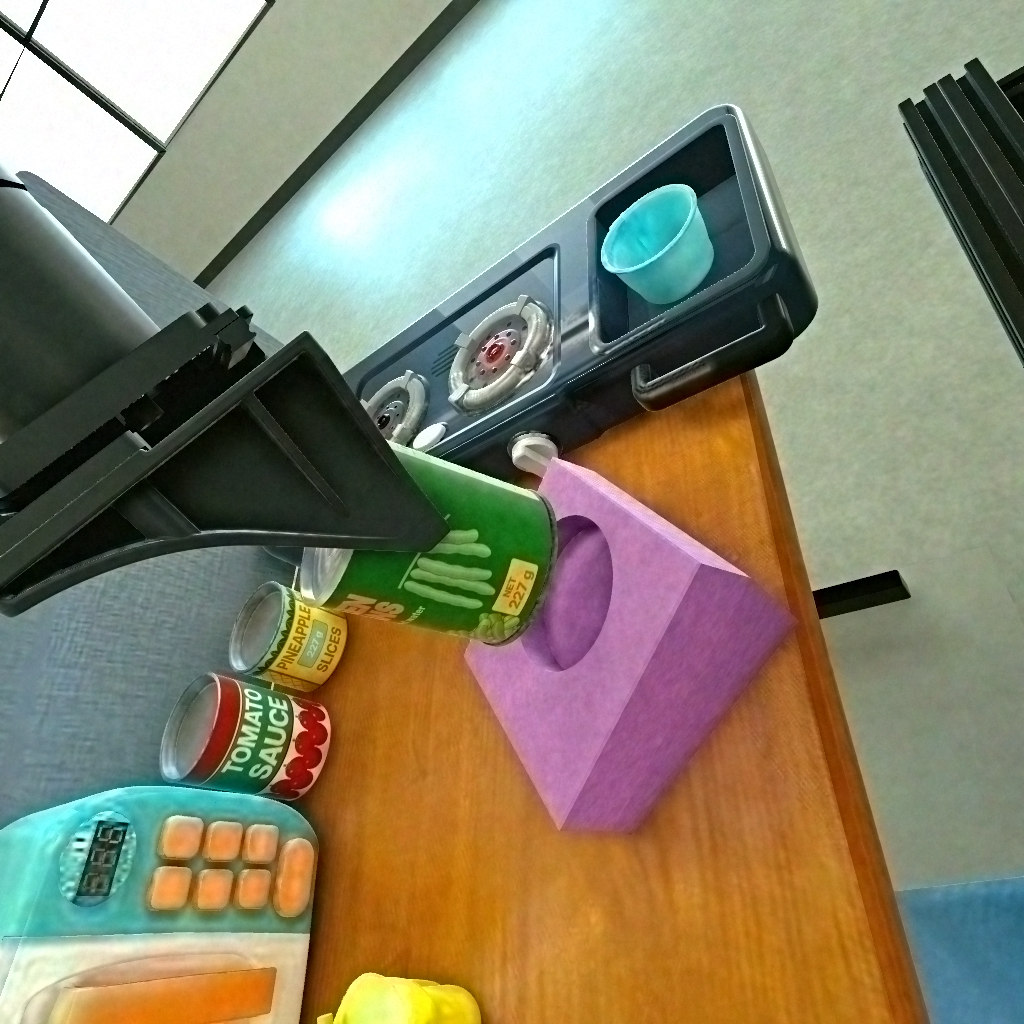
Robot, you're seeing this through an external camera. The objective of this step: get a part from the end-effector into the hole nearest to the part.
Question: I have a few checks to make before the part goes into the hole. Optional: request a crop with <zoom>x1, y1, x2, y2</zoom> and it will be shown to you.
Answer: <zoom>370, 380, 710, 720</zoom>
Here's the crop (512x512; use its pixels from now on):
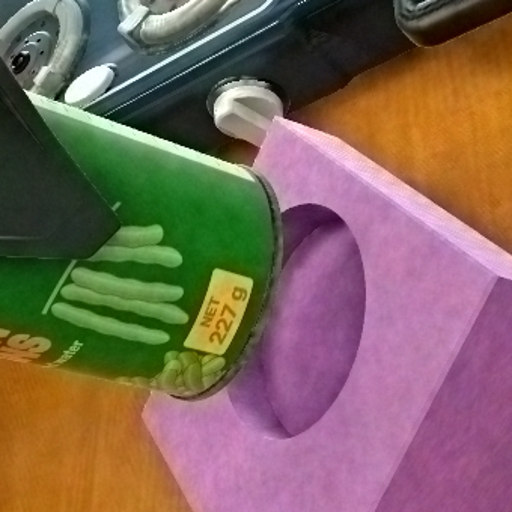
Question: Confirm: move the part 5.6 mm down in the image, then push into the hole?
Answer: No. Tilt the part's back end 2° down in the image, pivoting on its leading end. Then make that move, and guide it straight in.
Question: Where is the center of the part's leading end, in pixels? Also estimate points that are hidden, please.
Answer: (212, 281)
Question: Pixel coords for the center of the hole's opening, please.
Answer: (286, 318)
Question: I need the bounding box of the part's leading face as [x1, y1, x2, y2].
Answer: [153, 167, 284, 401]
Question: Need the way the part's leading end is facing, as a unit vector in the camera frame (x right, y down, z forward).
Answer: [0.84, 0.28, 0.46]
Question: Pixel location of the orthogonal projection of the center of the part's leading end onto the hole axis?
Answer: (208, 300)
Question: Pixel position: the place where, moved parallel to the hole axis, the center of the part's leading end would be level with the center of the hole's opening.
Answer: (289, 299)
